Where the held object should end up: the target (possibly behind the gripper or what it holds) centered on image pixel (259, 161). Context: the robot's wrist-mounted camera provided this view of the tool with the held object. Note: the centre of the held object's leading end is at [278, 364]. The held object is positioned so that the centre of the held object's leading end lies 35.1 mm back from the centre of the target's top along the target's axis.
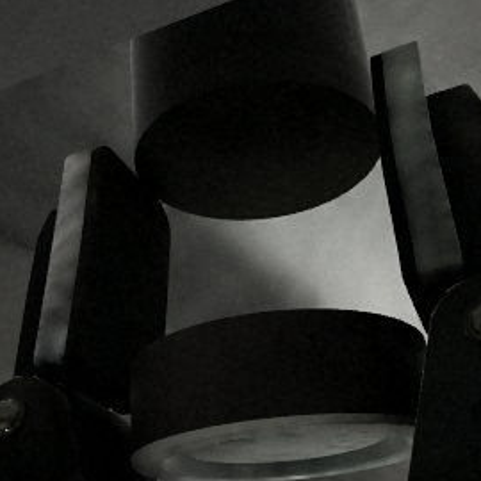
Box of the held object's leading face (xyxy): [131, 308, 425, 402]
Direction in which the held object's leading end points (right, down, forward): [-0.08, -0.91, 0.41]
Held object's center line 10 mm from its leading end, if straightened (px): [287, 436]
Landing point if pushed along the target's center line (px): [254, 151]
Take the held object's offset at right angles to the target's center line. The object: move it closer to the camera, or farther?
Farther
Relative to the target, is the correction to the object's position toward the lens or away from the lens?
Away from the lens
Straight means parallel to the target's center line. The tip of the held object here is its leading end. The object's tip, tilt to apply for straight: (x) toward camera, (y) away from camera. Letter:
x
